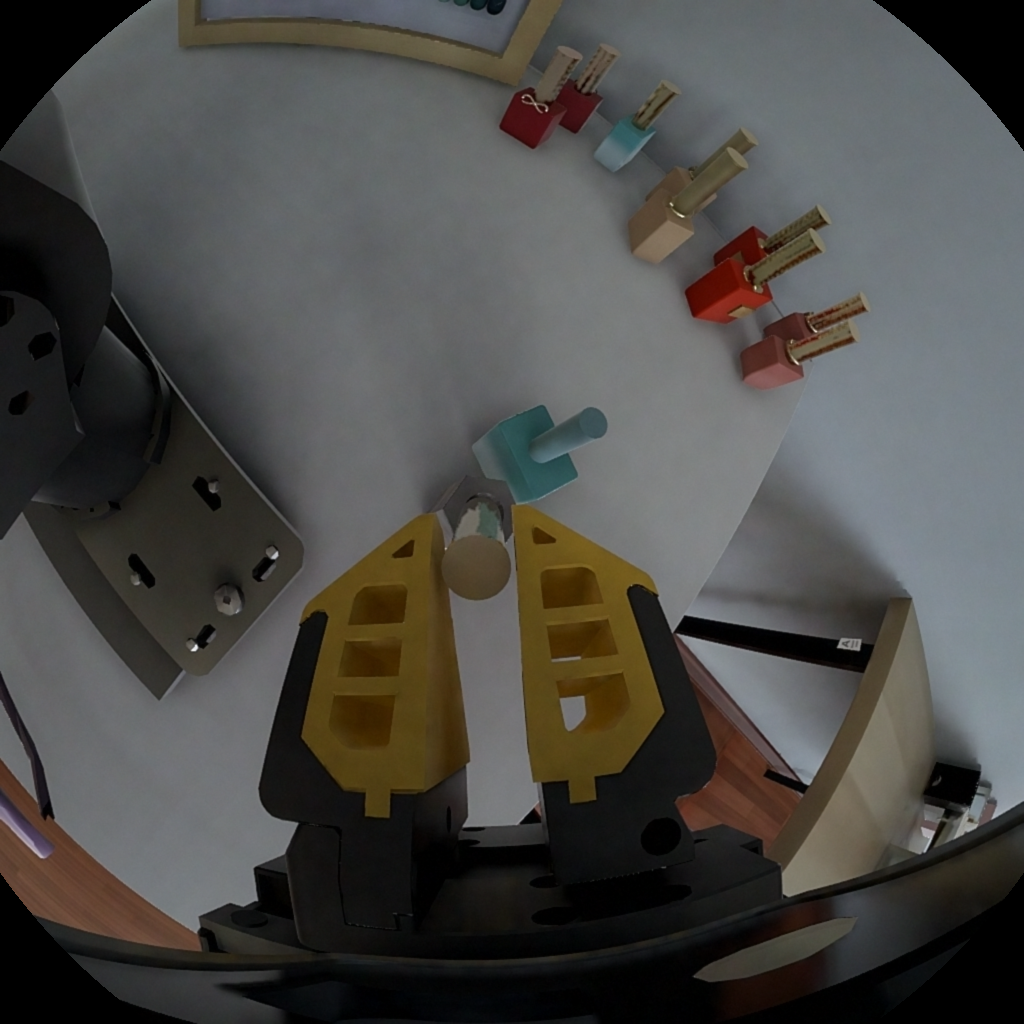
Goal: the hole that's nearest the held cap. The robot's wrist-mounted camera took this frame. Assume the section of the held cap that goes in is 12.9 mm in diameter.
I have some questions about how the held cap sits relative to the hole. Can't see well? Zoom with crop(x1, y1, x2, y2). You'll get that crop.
crop(400, 380, 610, 590)
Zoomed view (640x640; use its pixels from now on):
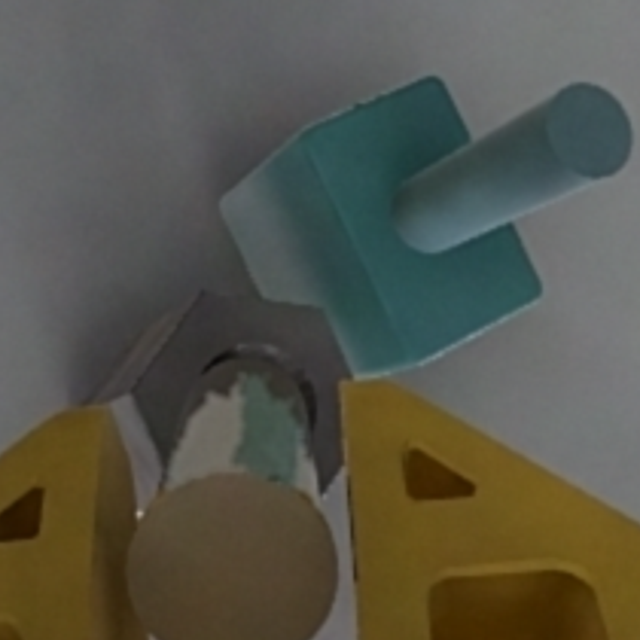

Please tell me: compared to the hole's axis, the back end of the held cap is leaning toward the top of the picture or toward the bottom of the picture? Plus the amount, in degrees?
13° down

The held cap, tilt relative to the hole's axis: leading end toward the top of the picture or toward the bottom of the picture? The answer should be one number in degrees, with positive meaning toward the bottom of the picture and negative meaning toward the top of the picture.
-13

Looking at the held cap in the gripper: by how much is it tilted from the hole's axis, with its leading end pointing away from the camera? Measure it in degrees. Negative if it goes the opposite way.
21

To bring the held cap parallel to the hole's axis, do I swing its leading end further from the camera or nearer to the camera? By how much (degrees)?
21° nearer

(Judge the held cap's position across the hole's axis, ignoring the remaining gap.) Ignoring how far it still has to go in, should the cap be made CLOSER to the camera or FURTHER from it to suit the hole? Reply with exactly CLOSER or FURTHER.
FURTHER

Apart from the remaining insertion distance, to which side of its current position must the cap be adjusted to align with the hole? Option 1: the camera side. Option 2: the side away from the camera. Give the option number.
2
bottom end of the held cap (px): [245, 418]
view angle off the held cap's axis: 14°
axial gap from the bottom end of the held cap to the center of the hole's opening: 6.1 mm
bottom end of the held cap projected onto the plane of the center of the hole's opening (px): [229, 422]
